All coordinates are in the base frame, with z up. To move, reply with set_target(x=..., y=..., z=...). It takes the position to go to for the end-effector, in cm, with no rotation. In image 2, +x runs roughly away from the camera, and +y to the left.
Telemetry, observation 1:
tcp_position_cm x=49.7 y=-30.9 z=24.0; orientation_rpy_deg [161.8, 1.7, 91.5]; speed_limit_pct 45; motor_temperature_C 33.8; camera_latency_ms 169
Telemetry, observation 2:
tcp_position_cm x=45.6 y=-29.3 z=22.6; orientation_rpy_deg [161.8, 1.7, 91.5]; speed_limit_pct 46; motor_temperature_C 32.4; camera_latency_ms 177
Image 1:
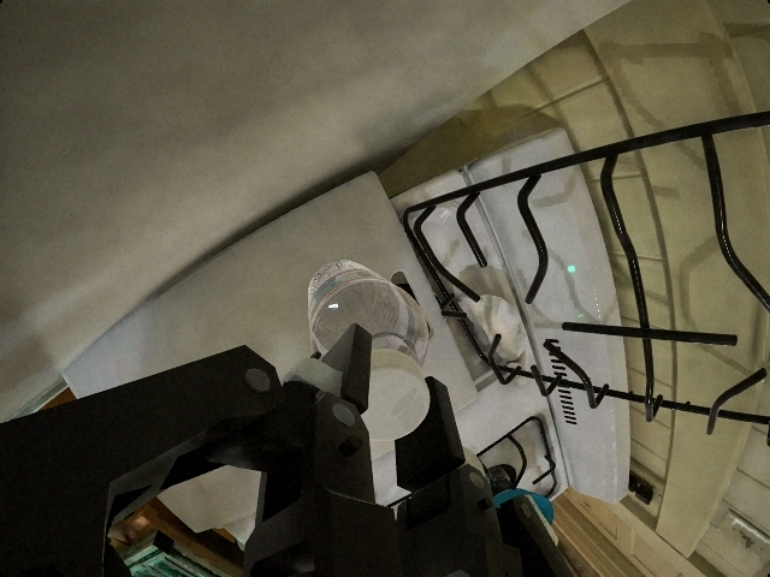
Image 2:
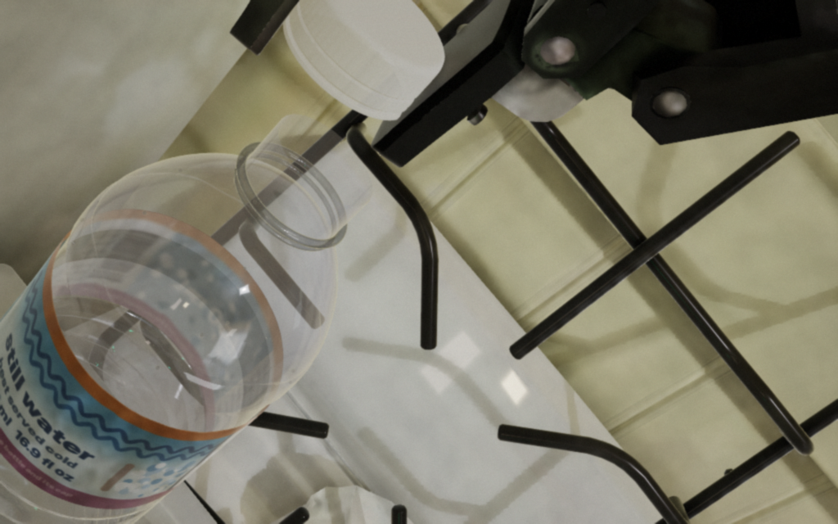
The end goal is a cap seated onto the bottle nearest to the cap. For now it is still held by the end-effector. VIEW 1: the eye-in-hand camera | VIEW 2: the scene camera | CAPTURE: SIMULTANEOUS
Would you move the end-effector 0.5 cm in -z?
set_target(x=45.6, y=-29.3, z=22.1)
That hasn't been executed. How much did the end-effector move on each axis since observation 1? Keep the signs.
x=-4.1 y=1.6 z=-1.4
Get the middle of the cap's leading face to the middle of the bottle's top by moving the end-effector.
set_target(x=45.8, y=-30.3, z=19.5)
